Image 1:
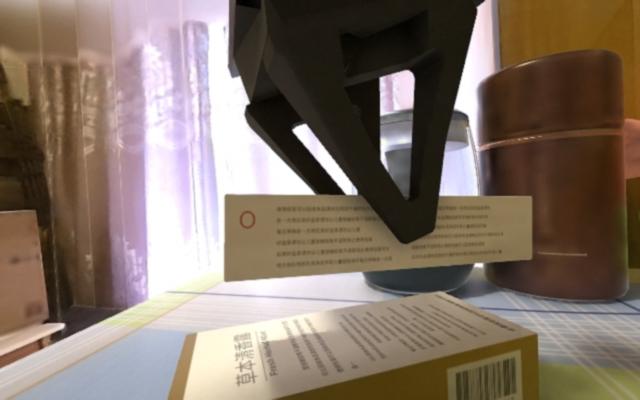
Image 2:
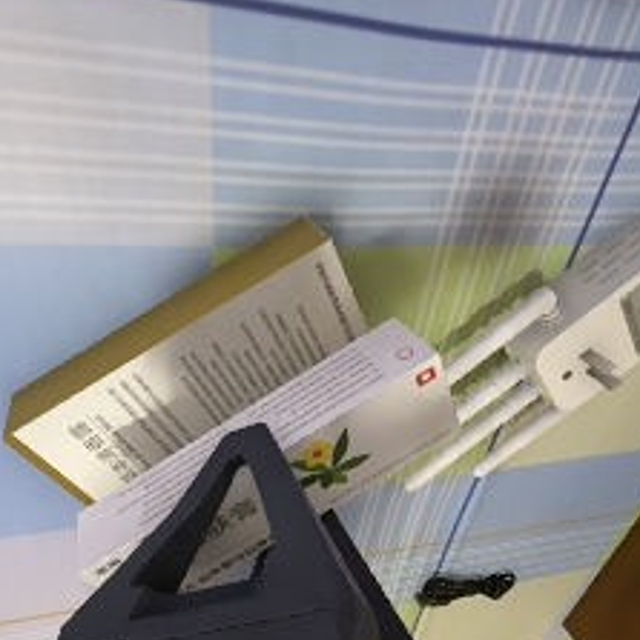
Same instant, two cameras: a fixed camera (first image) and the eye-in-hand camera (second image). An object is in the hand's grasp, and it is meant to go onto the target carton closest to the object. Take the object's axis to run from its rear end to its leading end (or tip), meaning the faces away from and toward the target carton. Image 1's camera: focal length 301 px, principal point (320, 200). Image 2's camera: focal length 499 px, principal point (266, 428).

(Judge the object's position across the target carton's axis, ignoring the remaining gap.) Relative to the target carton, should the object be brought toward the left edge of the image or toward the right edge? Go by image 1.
It should be brought toward the left edge.
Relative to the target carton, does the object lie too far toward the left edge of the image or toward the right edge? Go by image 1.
It lies too far toward the right edge.
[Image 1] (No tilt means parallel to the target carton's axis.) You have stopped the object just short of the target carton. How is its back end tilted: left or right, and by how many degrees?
Right, 3°
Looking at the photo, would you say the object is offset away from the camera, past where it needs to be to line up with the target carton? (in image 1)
No
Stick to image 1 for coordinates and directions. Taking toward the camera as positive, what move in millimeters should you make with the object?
-2.8 mm
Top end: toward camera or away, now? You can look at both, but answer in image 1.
away
